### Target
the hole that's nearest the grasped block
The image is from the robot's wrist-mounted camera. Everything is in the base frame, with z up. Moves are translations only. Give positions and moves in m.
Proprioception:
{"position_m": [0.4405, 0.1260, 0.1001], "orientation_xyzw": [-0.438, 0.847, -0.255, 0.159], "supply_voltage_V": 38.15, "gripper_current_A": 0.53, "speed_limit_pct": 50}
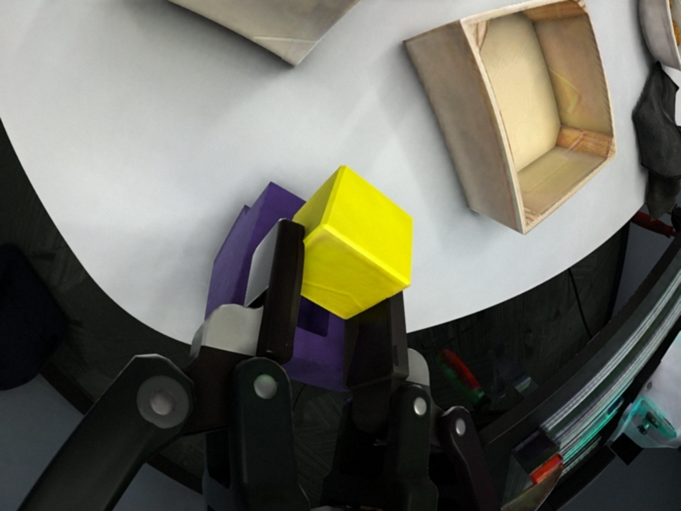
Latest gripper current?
0.53 A
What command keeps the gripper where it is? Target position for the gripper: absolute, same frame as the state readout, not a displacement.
[0.4405, 0.1260, 0.1001]
